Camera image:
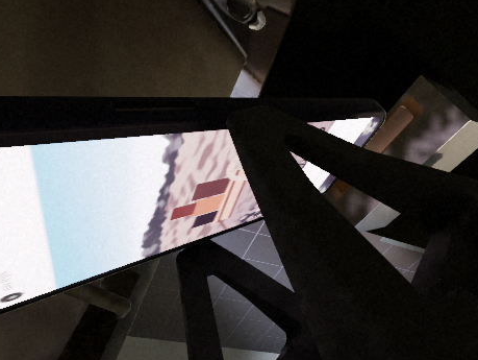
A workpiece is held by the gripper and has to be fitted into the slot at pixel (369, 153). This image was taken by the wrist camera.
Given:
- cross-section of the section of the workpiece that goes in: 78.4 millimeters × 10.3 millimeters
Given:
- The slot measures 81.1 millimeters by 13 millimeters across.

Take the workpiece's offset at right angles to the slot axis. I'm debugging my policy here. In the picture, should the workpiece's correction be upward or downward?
Upward

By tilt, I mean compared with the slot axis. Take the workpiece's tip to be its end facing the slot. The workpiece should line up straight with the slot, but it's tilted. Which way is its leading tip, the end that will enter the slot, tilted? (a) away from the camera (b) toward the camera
a

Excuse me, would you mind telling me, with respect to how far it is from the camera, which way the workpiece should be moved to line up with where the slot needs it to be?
Farther from the camera

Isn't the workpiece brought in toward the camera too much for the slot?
Yes

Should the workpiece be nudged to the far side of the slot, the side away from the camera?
Yes

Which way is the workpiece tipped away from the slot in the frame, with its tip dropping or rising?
rising

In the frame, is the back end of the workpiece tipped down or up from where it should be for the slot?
down
